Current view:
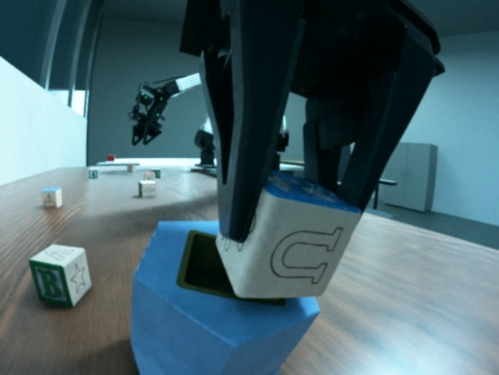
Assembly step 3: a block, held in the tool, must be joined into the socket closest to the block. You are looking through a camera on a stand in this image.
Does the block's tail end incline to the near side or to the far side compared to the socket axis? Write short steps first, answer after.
Leading end at (266, 269)
30 mm back along its center line: (297, 186)
If it were straight, that would be at (300, 188)
The difference has a component of 1.6 px to the far side
At about 0.83 px/mm, that's 1.6 / 0.83 = 1.9 mm
Its tail end leans asin(1.9 / 30) = 4° that way, so its leading end points to the near side
Answer: far side

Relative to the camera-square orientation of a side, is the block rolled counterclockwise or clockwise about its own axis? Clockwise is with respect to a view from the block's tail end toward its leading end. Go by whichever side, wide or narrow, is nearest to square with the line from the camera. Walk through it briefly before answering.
Across its leading end, its midline runs from (222, 266) to (303, 271)
Square to the camera, that would run from (224, 253) to (308, 284)
So it's rolled about 33° counterclockwise
Answer: counterclockwise

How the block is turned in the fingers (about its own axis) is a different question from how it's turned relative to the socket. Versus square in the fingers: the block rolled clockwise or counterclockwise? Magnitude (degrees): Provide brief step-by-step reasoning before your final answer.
Across its leading end, its midline runs from (222, 266) to (303, 271)
Square in the fingers, that would run from (222, 264) to (304, 273)
So it's rolled about 5° counterclockwise
Answer: counterclockwise, 5°

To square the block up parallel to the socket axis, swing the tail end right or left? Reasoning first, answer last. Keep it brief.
Leading end at (266, 269)
30 mm back along its center line: (297, 186)
If it were straight, that would be at (300, 188)
The difference has a component of 3.1 px left
At about 3.37 px/mm, that's 3.1 / 3.37 = 0.9 mm
Its tail end leans asin(0.9 / 30) = 2° that way, so its leading end points right
Answer: right

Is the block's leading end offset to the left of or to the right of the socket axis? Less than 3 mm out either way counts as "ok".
right

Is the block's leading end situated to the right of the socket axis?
yes

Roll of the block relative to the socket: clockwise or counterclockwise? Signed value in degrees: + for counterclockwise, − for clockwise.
12

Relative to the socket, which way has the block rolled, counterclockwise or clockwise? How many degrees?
counterclockwise, 12°

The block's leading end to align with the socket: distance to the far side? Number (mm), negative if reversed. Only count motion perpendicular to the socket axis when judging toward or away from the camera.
3.9

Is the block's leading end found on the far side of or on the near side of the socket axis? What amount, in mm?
near side, 3.9 mm

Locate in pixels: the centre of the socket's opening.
(232, 264)

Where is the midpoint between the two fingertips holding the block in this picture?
(281, 246)

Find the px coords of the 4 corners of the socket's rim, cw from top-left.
(194, 232), (266, 249), (279, 301), (183, 283)

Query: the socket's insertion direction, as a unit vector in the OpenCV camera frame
[-0.30, 0.90, 0.30]

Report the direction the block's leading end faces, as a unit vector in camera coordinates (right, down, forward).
[-0.29, 0.93, 0.23]

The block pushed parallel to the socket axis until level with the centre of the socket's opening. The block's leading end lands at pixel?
(260, 282)

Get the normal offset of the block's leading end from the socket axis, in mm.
12.4 mm
